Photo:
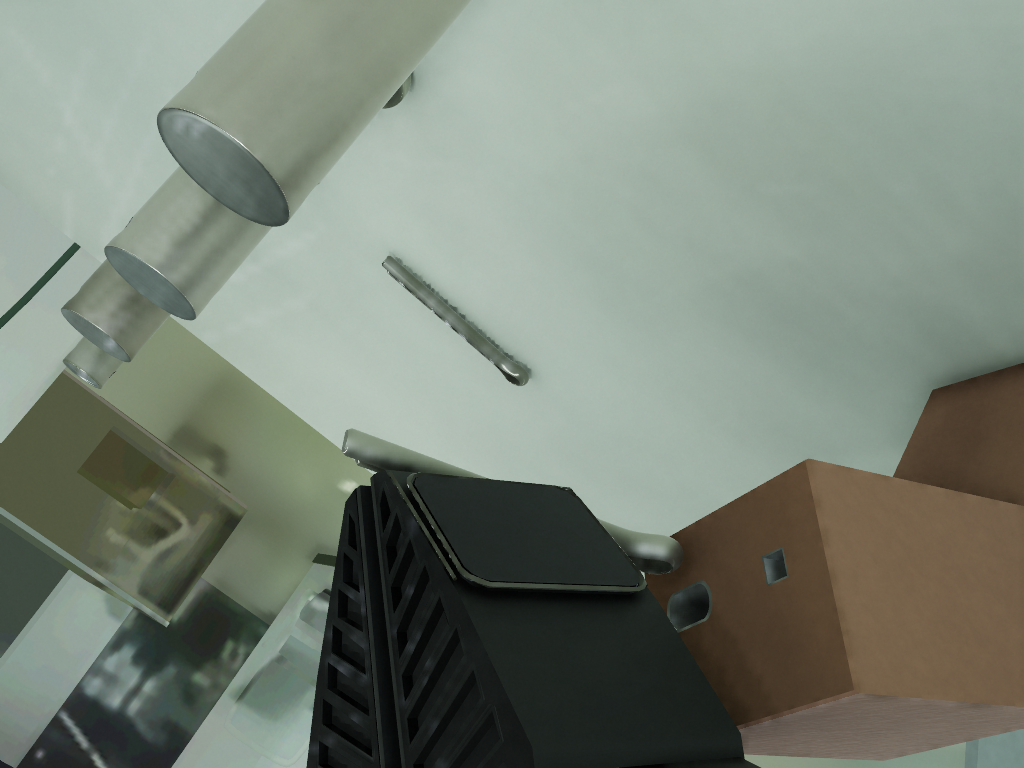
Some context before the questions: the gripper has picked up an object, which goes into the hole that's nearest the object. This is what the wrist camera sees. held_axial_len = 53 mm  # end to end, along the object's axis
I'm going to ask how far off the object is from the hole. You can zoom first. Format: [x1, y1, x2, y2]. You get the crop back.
[570, 460, 760, 650]
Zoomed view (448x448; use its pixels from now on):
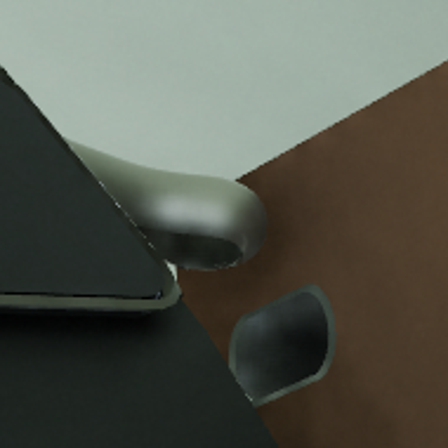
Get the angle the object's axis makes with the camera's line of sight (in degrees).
54 degrees
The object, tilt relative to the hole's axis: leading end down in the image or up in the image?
down
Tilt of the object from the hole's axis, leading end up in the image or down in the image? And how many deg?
down, 9 degrees
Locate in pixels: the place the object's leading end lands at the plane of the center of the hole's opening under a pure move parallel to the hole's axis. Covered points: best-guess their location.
x=278, y=245
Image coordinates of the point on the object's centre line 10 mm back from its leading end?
x=122, y=194
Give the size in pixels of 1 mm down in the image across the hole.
16.7
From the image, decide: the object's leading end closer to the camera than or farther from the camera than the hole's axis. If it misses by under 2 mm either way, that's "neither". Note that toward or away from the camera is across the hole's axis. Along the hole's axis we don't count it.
neither
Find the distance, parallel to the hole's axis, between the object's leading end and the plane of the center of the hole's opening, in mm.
2 mm
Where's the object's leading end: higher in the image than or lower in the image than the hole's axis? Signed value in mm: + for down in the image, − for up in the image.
-6
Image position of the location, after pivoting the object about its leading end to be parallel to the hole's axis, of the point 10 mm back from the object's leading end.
x=119, y=221
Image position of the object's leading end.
x=253, y=241
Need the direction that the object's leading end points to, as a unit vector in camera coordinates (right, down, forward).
[0.85, 0.35, 0.40]
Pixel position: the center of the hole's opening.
x=280, y=346
